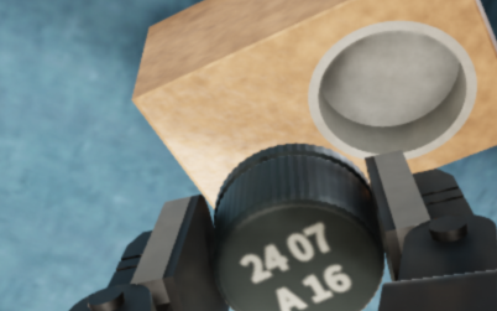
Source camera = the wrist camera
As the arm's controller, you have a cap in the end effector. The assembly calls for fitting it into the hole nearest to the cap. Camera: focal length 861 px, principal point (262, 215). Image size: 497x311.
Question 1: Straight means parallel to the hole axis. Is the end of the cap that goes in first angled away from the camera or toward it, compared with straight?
away

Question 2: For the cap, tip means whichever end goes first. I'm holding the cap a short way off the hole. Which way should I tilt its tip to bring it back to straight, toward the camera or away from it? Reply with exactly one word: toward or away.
toward

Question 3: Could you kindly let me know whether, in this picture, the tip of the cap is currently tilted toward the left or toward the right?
The tip is tilted toward the left.

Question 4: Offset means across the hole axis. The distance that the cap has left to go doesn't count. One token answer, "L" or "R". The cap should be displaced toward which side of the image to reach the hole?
R
